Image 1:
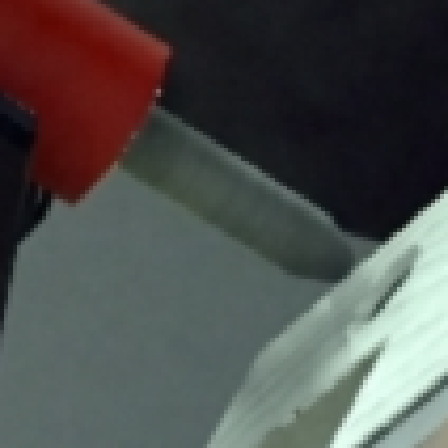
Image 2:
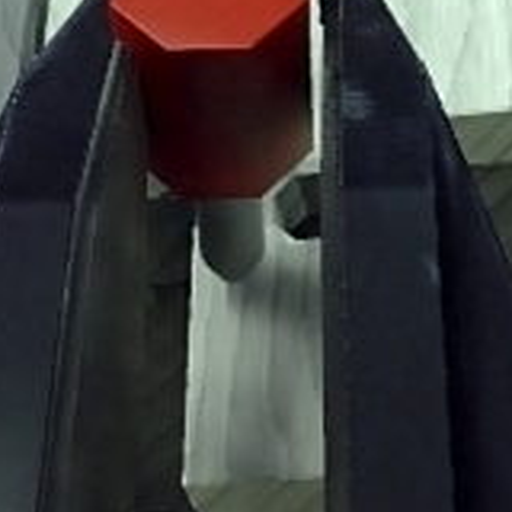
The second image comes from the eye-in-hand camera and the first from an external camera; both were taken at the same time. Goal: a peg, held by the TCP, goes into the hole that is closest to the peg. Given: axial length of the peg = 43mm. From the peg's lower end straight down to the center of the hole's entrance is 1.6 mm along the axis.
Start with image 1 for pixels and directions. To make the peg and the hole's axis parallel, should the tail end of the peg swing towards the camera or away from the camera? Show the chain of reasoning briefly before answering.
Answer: If it were straight, the peg would be seen about 80° from end-on
It's seen about 73° from end-on
Its tail end leans 80 - 73 = 7° towards the camera, so its leading end points away from the camera
Answer: Away
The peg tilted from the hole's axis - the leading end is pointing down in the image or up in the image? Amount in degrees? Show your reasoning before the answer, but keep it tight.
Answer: Leading end at x=346, y=269
30 mm back along its center line: x=45, y=78
If it were straight, that would be at x=64, y=41
The difference has a component of 40.9 px down in the image
At about 12.35 px/mm, that's 40.9 / 12.35 = 3.3 mm
Its tail end leans asin(3.3 / 30) = 6° that way, so its leading end points up in the image
Answer: Up, 6°
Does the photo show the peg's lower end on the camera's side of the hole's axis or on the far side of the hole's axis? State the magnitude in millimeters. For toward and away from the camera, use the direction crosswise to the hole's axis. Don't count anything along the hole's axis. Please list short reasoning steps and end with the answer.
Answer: Image 1: leading end at x=346, y=269, hole at x=383, y=290
Image 2: leading end at x=234, y=270, hole at x=309, y=199
Let g be the gap along the axis, d the offset away from image 1's camera, and s the offset downward in image 1
s ≈ 0.6 mm
In image 1 it looks 3.5 mm out along the axis: 0.98 g + 0.19 d = 3.5
In image 2 it looks -8.4 mm across the axis (right is positive): -0.86 d + 0.51 s = -8.4
Solving: g = 1.6 mm, d = 10.1 mm
Answer: Far side, 10.1 mm
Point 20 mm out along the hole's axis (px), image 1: x=192, y=135
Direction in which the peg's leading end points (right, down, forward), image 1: [0.81, 0.49, 0.33]
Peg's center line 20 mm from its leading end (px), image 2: x=224, y=144
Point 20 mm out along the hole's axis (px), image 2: x=269, y=74
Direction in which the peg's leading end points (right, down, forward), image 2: [0.02, 0.71, 0.70]
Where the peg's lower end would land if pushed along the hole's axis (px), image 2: x=237, y=279
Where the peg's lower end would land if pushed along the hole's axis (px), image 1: x=361, y=281
